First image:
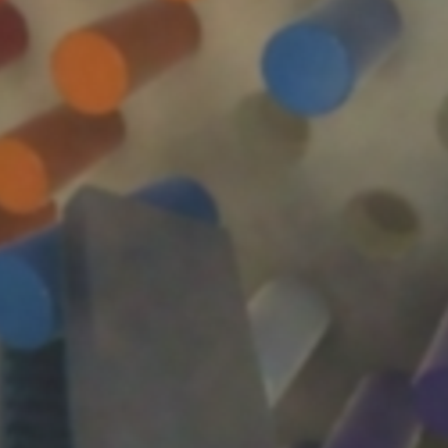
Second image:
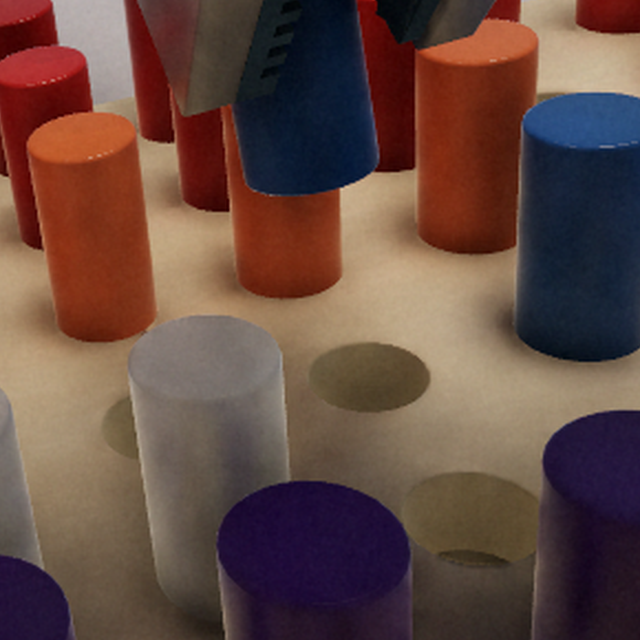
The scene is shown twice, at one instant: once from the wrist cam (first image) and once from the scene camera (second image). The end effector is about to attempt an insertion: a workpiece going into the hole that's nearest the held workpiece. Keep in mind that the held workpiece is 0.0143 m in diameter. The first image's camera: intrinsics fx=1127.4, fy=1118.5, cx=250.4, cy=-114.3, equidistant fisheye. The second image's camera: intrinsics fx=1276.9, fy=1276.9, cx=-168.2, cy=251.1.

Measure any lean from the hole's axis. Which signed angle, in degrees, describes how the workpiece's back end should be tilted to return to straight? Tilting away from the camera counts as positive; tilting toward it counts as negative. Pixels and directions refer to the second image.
-8°
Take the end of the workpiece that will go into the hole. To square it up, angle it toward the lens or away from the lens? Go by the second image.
Away from the lens
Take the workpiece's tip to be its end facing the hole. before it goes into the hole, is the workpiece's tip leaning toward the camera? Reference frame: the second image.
yes
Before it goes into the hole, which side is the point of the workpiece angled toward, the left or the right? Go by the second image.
It's angled toward the right.
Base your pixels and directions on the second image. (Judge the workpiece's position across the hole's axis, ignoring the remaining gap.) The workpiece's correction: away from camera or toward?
Away from the camera.
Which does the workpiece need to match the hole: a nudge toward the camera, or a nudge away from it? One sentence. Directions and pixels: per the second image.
It needs a nudge away from the camera.
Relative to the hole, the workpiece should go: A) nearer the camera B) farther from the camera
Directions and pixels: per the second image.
B
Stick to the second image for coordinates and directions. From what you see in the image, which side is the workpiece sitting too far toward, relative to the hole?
The left
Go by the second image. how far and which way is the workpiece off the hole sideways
5 mm left
